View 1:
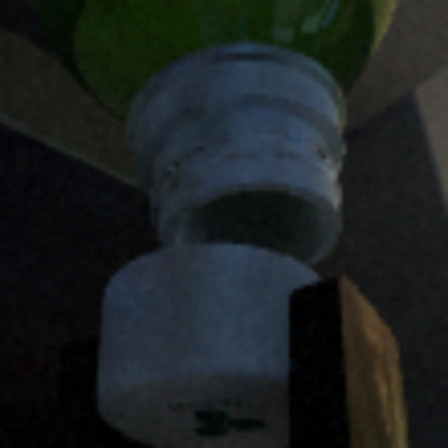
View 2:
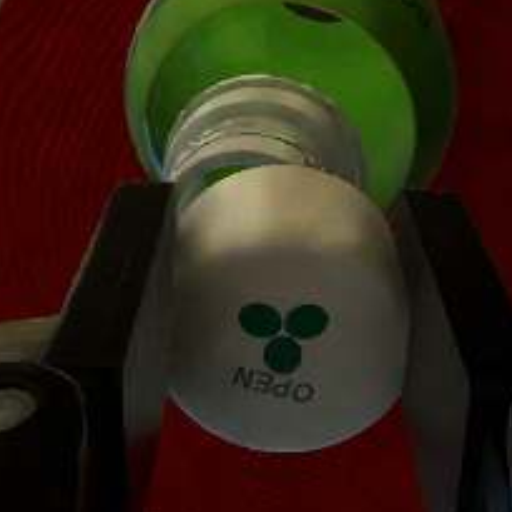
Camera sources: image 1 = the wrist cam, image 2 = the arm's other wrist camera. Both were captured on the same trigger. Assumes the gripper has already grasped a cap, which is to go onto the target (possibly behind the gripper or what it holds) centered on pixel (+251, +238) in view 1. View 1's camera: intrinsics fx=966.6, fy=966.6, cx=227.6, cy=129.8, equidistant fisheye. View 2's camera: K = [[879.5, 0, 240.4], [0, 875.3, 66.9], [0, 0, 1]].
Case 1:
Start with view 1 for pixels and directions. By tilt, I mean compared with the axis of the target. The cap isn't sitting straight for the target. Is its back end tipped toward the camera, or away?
Away
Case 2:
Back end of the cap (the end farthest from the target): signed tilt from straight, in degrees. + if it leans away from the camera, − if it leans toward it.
2.8°
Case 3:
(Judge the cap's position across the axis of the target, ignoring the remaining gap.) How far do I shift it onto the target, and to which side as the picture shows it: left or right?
5 mm to the right
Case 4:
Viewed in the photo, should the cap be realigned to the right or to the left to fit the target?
Right
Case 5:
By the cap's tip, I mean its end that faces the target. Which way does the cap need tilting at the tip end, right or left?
Left
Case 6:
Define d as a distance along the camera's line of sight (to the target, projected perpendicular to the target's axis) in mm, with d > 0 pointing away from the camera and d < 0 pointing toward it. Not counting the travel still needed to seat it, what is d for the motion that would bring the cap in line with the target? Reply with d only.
-2
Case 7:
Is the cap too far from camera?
Yes
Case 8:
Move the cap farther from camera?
No
